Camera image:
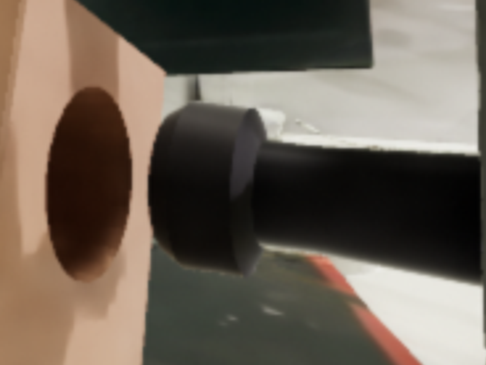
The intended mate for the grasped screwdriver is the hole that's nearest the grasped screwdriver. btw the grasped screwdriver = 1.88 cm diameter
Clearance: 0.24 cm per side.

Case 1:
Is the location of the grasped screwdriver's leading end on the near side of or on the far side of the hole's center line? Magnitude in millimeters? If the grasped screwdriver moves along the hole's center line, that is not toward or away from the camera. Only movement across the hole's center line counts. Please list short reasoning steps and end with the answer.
Leading end at (172, 180), hole at (93, 182)
Gap along the axis ≈ 8.6 mm
Pushed straight in, it lands at (101, 173)
Its miss has a component of 7.4 px to the far side
Scale that way ≈ 3.54 px/mm
Offset = 7.4 / 3.54 = 2.1 mm
So: far side, 2.1 mm
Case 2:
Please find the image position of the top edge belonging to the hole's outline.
(99, 86)
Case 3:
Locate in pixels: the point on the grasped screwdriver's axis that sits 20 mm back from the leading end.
(390, 208)
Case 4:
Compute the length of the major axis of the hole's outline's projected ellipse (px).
197 px
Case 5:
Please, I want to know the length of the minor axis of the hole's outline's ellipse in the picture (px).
87 px
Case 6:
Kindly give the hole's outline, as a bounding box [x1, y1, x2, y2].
[45, 86, 132, 283]
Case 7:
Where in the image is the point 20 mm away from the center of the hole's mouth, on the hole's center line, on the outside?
(280, 204)
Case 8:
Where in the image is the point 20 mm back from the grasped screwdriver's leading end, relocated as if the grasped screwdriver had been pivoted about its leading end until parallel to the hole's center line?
(389, 203)
